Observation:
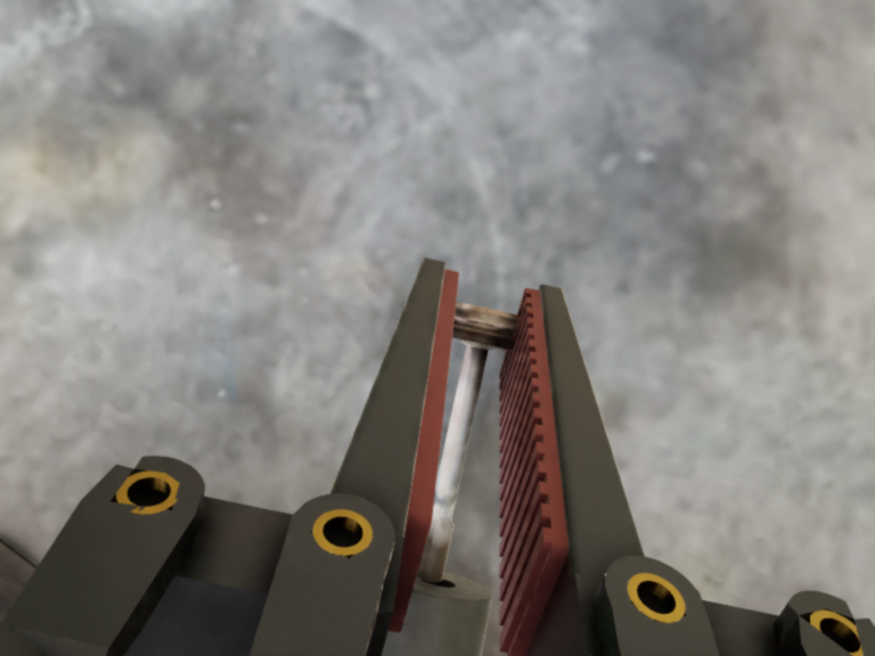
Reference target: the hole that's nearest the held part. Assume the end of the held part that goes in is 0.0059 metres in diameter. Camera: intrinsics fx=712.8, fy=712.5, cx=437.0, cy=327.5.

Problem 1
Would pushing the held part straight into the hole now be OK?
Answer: No. Tilt the held part's tail end 7.2° away from the camera, pivoting on its leading end. Shift the held part 2 mm right and 5 mm away from the camera. Then guide it straight in.
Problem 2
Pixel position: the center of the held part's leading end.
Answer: (428, 576)
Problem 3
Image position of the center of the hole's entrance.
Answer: (437, 581)
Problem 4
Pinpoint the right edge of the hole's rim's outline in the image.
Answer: (455, 585)
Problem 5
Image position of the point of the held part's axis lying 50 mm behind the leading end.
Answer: (480, 334)
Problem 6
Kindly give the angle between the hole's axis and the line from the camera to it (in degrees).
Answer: 78.1°
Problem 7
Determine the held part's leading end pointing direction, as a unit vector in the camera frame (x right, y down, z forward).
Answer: [-0.21, 0.98, 0.00]
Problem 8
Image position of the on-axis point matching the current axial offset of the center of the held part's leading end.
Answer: (439, 573)
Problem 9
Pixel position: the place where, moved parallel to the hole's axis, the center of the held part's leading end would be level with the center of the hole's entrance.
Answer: (426, 584)
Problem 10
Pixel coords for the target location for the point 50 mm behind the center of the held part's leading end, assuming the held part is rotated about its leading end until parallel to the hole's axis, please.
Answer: (476, 335)
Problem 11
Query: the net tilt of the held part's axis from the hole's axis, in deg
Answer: 7.2°
